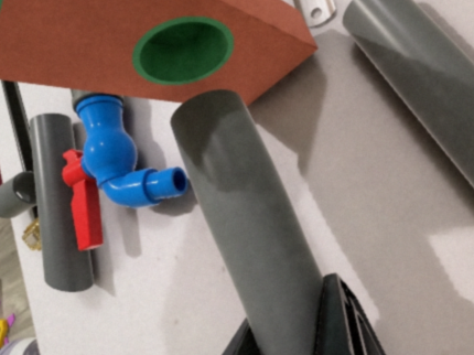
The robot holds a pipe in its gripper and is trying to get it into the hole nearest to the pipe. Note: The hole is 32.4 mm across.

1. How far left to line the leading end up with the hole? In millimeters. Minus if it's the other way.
0.5
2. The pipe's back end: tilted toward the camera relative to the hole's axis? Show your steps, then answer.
If it were straight, the pipe would be seen about 64° from end-on
It's seen about 61° from end-on
Its back end leans 64 - 61 = 3° toward the camera, so its leading end points away from the camera
=> Yes
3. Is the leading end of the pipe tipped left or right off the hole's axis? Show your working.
Leading end at (207, 113)
50 mm back along its center line: (257, 231)
If it were straight, that would be at (249, 235)
The difference has a component of 9.0 px right
At about 2.91 px/mm, that's 9.0 / 2.91 = 3.1 mm
Its back end leans asin(3.1 / 50) = 4° that way, so its leading end points left
=> Left
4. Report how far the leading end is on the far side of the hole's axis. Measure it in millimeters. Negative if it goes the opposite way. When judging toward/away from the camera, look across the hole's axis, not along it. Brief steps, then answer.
Leading end at (207, 113), hole at (185, 55)
Gap along the axis ≈ 17.3 mm
Pushed straight in, it lands at (194, 77)
Its miss has a component of 23.6 px away from the camera
Scale that way ≈ 1.52 px/mm
Offset = 23.6 / 1.52 = 15.5 mm
=> 15.5
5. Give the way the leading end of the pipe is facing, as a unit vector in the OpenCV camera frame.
[-0.40, -0.85, 0.34]
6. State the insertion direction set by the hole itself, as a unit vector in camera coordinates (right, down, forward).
[-0.34, -0.89, 0.30]
